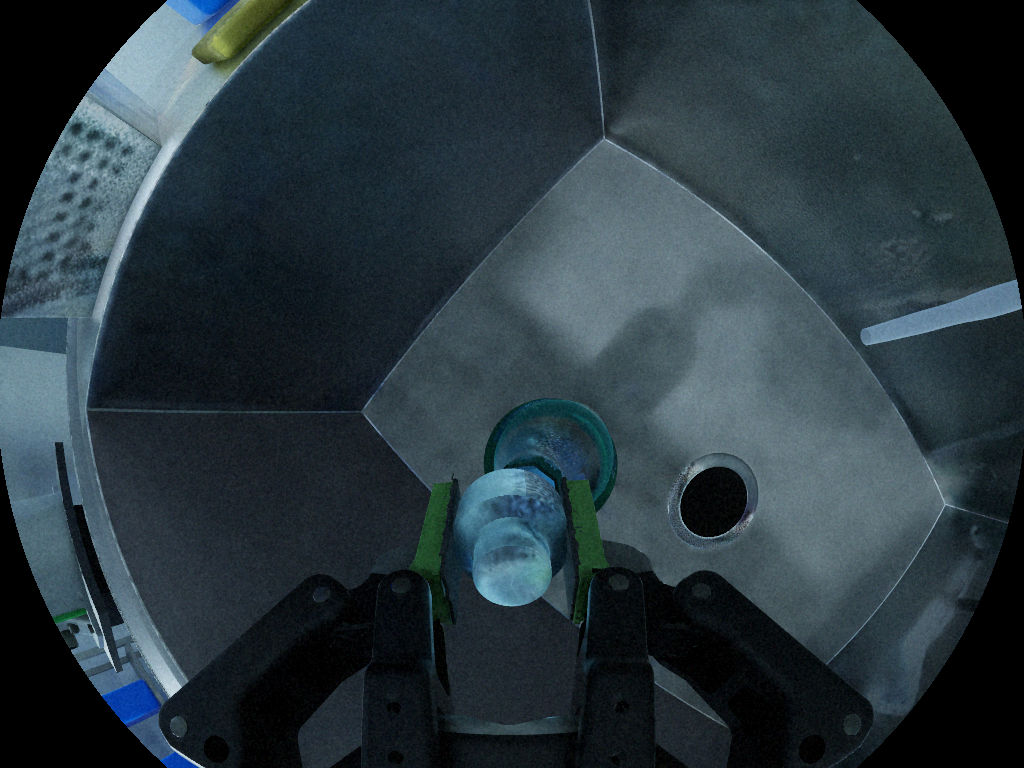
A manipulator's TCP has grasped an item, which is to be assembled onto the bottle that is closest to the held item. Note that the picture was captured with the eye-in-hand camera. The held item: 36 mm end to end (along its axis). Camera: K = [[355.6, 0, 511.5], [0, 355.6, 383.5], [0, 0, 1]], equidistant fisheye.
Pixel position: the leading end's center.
[510, 516]

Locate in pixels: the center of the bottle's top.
[525, 496]

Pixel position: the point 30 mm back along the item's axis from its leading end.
[512, 566]

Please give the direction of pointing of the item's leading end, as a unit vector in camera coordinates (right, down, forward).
[-0.01, -0.08, 1.00]

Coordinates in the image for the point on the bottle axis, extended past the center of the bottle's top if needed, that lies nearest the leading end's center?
[510, 515]

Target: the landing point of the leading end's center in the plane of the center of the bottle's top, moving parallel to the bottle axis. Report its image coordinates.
[525, 498]

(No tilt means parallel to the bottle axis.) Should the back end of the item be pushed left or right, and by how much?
Left, 14°

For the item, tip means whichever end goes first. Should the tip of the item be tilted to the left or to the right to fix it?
The tip should be tilted to the right.

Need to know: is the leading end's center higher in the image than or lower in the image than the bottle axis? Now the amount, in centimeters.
Lower, 0.05 cm

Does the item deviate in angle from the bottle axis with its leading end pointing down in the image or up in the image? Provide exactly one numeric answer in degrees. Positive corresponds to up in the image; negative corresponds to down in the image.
+8

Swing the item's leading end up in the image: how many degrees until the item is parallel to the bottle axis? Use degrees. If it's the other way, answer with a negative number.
-8
